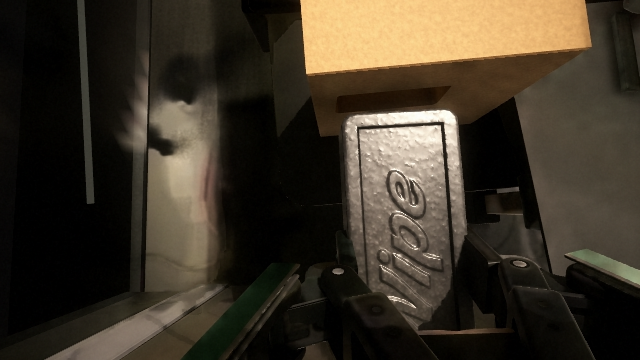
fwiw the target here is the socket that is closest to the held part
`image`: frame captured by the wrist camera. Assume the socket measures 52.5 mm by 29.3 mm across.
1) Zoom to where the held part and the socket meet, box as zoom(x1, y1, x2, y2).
zoom(260, 0, 590, 330)
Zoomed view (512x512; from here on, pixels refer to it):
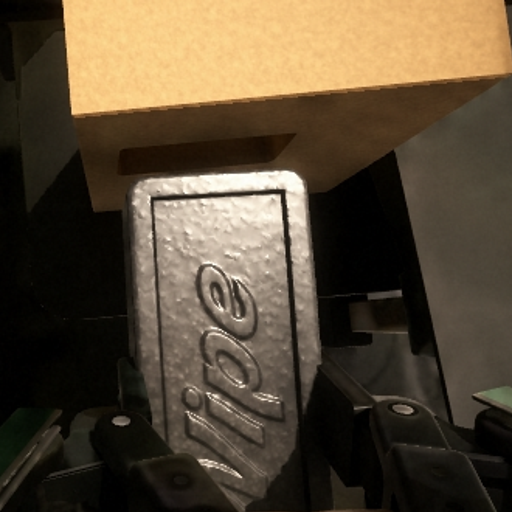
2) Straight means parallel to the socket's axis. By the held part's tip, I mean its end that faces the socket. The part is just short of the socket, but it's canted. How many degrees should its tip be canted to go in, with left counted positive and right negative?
+2°
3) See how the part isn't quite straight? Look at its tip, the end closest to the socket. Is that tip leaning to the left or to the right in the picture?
Right
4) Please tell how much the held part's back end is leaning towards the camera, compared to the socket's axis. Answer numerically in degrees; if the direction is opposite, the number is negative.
1
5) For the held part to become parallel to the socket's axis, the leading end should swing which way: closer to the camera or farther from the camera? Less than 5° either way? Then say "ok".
ok
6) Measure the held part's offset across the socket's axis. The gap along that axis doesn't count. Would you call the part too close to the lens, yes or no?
Yes
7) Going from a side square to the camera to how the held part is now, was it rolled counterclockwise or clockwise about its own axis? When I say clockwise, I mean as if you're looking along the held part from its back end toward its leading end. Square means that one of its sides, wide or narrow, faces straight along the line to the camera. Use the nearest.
clockwise
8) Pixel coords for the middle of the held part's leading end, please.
[206, 180]
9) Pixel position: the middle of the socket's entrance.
[200, 156]
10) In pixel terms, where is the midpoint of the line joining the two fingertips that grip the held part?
[217, 378]
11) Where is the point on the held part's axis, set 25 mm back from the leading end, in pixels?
[211, 261]
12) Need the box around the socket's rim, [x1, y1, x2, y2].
[116, 132, 300, 176]
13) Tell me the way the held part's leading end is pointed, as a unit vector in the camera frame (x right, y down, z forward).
[-0.05, -0.99, 0.10]
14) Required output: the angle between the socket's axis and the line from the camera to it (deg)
74
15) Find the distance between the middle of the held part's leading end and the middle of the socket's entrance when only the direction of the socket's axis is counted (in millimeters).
8.8
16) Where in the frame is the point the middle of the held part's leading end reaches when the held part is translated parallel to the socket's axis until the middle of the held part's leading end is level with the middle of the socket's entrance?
[203, 152]
